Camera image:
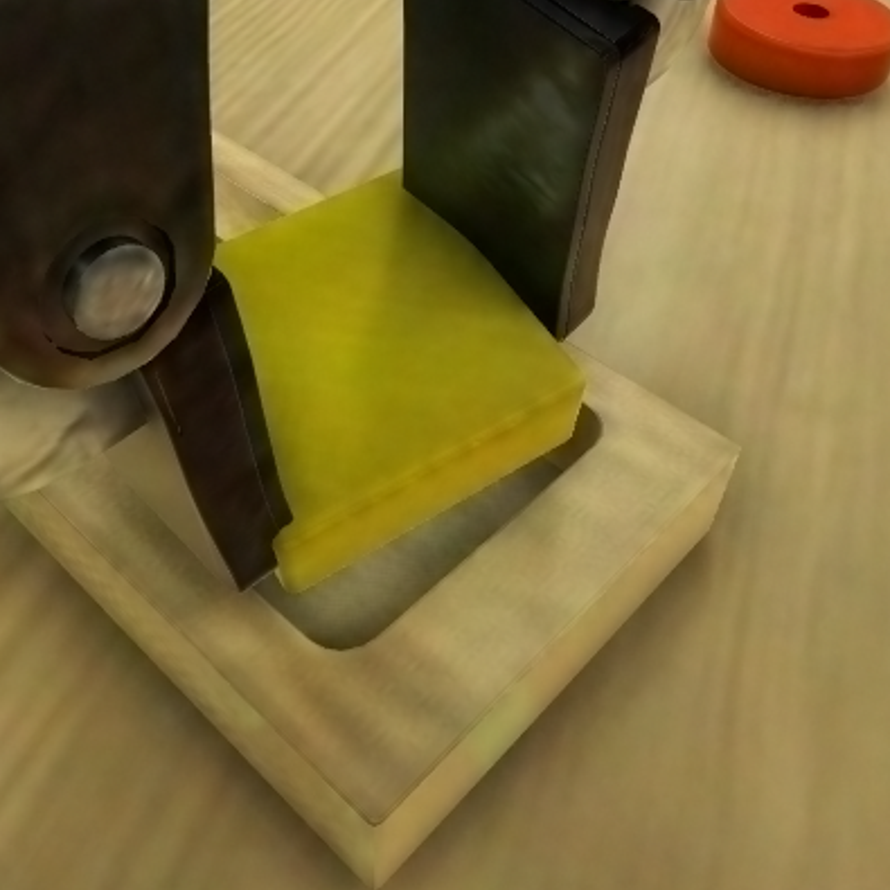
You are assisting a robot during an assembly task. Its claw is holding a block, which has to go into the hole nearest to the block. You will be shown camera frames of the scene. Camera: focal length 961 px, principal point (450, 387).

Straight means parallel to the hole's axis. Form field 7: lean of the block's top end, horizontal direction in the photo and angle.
Left, 2°

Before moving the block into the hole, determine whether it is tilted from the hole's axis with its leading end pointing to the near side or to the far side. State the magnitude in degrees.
12° to the far side

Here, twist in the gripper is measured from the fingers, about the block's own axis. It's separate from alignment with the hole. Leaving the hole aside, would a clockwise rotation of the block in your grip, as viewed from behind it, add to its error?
Yes

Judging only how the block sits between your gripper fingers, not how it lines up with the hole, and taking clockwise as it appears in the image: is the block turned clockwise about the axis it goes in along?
Yes

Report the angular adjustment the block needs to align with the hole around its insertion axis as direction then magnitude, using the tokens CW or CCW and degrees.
CCW 14
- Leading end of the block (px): (355, 393)
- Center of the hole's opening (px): (352, 424)
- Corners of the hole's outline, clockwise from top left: (76, 425), (360, 261), (616, 423), (339, 668)
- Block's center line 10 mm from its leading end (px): (351, 334)
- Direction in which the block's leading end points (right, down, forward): [-0.04, 0.55, 0.83]
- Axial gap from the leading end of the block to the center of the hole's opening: 4.7 mm
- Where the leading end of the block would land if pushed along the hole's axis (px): (356, 425)
